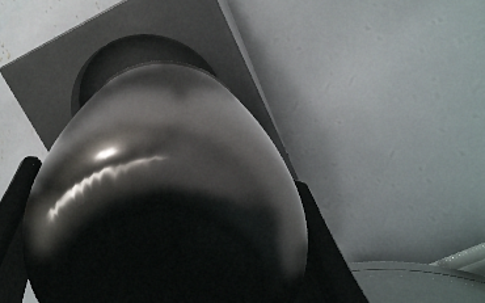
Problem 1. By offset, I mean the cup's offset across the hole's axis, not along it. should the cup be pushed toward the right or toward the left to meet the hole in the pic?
toward the left

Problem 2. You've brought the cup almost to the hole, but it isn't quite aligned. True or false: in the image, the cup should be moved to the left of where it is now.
True

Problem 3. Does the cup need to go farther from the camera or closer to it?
Closer to the camera, by 2.4 mm.

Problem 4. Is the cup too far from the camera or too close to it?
Too far from the camera, by 2.4 mm.

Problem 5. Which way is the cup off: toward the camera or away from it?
Away from the camera, 2.4 mm.

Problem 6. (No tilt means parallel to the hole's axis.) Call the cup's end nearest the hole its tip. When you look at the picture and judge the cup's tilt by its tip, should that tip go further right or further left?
The tip should go further right.

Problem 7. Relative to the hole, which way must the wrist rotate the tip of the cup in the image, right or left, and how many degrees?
Right, 6 degrees

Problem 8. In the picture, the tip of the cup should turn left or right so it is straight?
right
